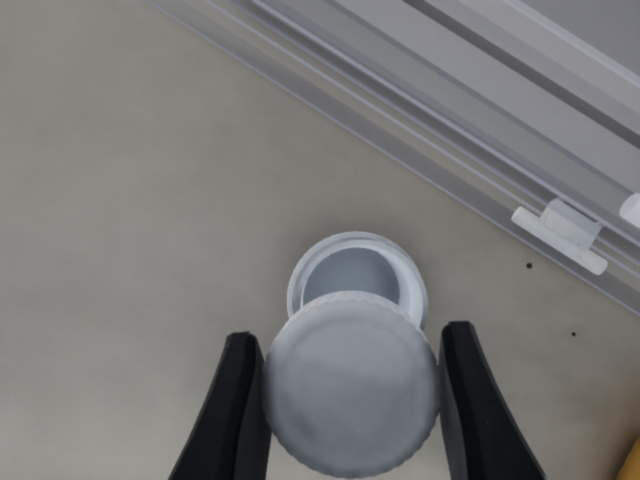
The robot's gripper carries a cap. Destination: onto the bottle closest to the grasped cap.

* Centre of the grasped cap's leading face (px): (351, 369)
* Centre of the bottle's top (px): (361, 305)
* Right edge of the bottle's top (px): (428, 305)
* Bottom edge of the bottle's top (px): (361, 373)
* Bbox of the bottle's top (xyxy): [294, 238, 428, 373]
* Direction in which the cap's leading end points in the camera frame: [0.07, -0.03, 1.00]
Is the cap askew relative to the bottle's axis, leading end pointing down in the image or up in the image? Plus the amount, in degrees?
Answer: 4 degrees up
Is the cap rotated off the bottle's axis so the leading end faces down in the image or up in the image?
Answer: Up
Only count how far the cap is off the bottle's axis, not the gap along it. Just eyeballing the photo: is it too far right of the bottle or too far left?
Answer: It's too far left.
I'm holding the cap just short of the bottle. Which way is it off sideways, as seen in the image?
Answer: Left.
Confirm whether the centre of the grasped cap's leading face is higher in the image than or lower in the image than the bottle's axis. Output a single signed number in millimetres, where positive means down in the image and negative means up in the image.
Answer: 14
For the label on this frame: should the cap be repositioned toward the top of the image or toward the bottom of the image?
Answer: Top
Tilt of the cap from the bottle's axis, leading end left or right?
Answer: Right
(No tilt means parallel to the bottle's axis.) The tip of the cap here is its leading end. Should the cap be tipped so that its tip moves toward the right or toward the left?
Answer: Its tip should move toward the left.
